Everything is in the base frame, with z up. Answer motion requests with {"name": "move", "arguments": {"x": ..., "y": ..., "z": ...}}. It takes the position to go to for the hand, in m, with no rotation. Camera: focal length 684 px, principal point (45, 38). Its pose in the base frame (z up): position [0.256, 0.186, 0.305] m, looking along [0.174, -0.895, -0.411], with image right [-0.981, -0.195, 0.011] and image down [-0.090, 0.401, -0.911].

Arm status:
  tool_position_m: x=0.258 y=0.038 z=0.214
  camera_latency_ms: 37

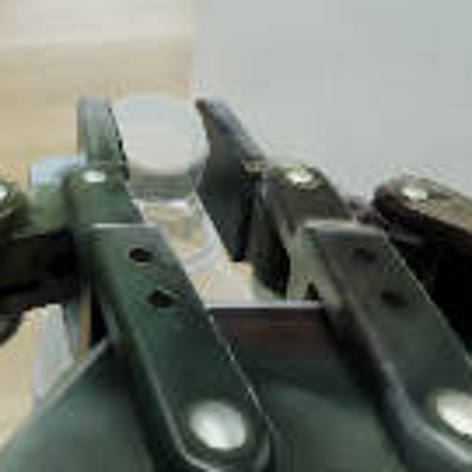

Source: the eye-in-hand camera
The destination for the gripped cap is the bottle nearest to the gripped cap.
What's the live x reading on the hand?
0.258
